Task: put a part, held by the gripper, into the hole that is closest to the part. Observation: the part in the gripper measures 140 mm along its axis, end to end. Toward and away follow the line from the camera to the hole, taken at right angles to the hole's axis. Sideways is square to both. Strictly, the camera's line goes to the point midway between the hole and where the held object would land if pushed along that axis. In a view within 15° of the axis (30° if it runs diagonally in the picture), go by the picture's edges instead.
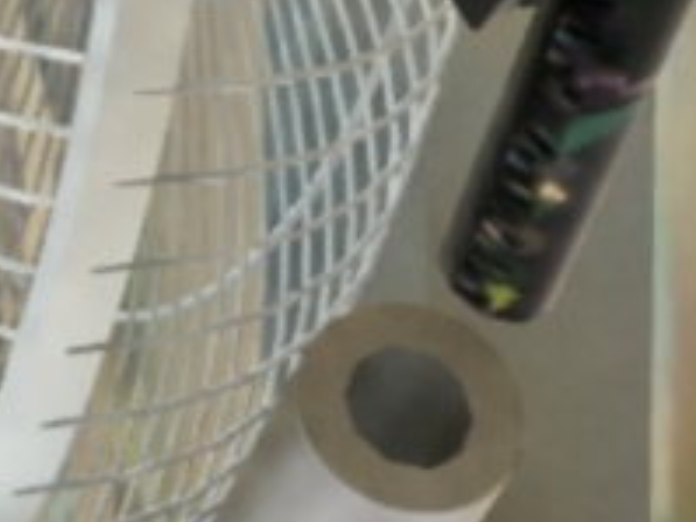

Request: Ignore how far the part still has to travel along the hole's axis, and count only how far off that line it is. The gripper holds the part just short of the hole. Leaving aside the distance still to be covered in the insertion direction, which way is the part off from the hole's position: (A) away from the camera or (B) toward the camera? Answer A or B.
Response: A
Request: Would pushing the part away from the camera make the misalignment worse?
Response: Yes
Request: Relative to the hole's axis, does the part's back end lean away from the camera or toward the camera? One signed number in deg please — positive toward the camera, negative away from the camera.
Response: -4
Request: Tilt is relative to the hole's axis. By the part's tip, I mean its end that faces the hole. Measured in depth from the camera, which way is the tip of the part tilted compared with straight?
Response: Toward the camera
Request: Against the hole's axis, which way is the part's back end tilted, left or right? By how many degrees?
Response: 5° left
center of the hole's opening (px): (410, 406)
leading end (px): (497, 272)
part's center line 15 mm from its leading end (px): (546, 160)
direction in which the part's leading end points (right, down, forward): [-0.19, 0.52, 0.83]
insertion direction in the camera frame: [-0.23, 0.43, 0.87]
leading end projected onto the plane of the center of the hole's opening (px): (417, 403)
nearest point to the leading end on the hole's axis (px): (490, 275)
